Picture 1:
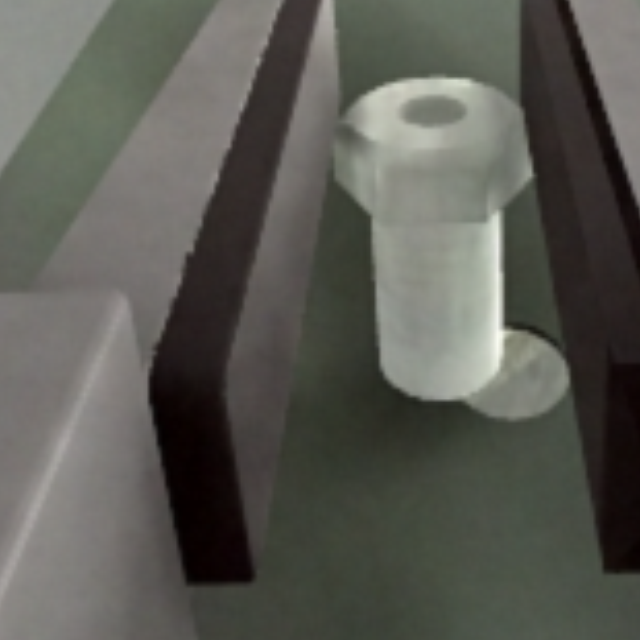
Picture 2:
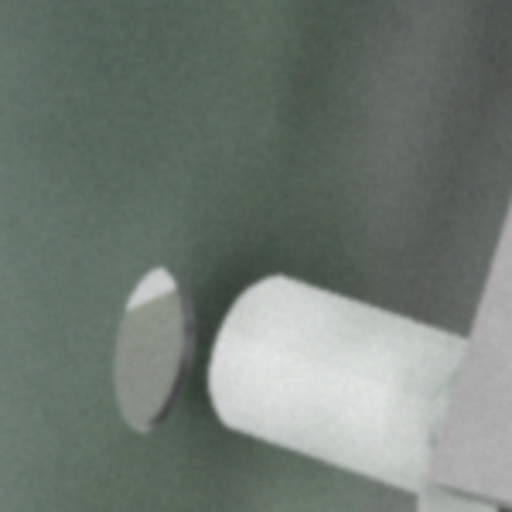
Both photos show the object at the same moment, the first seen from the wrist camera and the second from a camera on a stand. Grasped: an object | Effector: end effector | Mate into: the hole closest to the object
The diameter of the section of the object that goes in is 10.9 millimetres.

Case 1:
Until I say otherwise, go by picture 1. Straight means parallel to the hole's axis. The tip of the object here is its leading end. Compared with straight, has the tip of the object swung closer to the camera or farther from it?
closer
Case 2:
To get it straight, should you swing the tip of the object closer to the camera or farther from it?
farther
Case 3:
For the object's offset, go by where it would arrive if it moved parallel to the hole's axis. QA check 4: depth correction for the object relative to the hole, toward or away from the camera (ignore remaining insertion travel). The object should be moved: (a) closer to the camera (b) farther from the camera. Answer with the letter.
b
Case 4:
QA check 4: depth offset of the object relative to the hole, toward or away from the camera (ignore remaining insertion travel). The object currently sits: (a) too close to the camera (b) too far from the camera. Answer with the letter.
a
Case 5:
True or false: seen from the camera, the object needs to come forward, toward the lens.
False
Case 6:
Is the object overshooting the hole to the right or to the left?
left
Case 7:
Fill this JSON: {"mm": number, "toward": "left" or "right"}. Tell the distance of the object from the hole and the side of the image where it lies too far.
{"mm": 6.3, "toward": "left"}
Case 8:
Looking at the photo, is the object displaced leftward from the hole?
Yes
